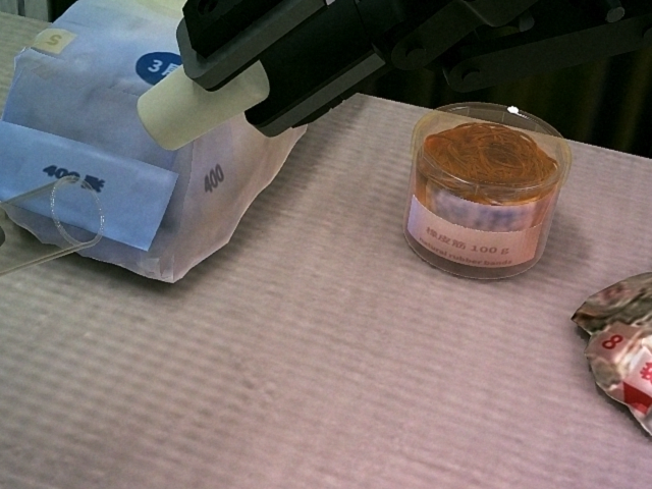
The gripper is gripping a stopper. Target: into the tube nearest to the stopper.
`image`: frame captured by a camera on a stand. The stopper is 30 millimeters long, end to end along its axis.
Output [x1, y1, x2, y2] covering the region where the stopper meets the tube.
[0, 0, 280, 280]
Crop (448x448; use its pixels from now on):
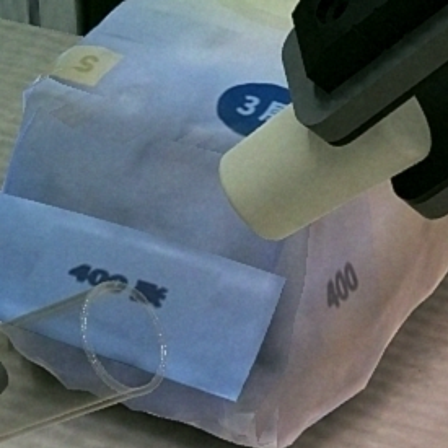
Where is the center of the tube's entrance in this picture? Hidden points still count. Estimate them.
(127, 337)
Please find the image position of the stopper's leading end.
(250, 198)
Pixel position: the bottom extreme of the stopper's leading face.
(277, 242)
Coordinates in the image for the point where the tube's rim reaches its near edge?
(95, 351)
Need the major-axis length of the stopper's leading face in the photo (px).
103 px
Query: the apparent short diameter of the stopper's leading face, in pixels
44 px
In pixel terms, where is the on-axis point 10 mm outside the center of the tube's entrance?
(170, 321)
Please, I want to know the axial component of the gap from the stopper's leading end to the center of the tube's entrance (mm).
34 mm
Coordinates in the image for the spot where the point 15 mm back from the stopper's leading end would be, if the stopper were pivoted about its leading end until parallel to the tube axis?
(322, 169)
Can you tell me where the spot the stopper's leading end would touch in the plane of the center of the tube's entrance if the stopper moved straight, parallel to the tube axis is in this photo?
(96, 260)
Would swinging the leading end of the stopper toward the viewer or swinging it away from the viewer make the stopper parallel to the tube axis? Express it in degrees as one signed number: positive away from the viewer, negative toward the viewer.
9
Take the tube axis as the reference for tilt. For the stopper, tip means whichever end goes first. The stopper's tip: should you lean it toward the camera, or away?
away
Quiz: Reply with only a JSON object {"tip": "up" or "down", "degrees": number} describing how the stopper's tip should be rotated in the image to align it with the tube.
{"tip": "up", "degrees": 11}
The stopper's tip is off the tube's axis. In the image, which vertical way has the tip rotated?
Down
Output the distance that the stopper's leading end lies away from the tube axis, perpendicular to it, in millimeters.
14 mm
